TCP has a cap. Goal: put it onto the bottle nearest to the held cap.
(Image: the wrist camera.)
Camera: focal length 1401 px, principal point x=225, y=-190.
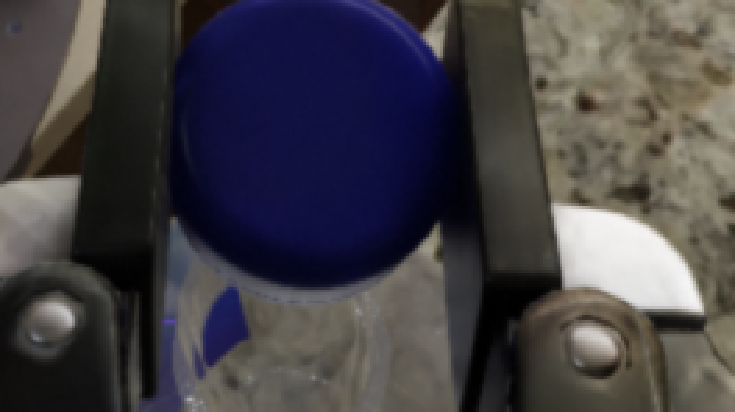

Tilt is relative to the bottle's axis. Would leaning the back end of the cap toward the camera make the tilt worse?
Yes

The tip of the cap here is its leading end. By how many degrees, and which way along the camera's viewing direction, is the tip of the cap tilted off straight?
10° away from the camera

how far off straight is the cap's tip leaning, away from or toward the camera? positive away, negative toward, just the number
+10°

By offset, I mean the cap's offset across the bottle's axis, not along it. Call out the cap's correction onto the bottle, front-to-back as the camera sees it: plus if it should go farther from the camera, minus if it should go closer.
-6.7 mm

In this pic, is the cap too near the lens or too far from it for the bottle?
Too far

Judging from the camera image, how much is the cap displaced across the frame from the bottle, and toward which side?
5.7 mm toward the right

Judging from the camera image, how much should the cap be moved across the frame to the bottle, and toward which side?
5.7 mm toward the left

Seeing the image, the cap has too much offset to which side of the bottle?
The right

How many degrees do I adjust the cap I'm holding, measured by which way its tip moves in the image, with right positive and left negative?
4°

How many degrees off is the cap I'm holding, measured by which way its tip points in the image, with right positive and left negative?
-4°
